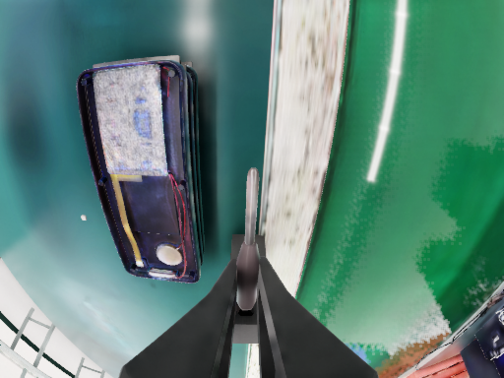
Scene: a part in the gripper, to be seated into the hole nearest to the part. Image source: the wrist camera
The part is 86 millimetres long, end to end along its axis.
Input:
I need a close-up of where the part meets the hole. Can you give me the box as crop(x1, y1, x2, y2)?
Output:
crop(190, 240, 290, 340)
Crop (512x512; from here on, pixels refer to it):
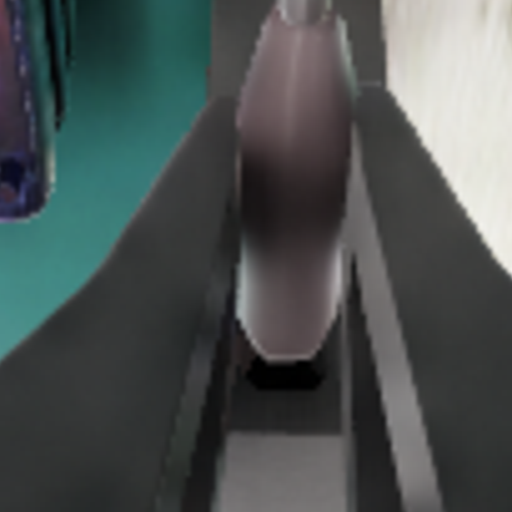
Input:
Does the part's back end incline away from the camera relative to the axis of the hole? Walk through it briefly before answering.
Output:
If it were straight, the part would be seen about 32° from end-on
It's seen about 27° from end-on
Its back end leans 32 - 27 = 5° toward the camera, so its leading end points away from the camera
=> No
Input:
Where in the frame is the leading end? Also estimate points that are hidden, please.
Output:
(286, 330)
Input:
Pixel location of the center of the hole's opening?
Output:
(285, 350)
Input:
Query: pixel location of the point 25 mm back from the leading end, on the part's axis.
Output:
(293, 208)
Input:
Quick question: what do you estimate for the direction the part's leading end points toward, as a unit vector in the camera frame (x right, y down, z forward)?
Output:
[-0.04, 0.80, 0.60]
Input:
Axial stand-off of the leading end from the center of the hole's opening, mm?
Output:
3.5 mm
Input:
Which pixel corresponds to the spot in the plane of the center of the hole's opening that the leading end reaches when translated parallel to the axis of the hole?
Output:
(285, 346)
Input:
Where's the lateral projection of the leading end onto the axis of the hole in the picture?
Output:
(286, 333)
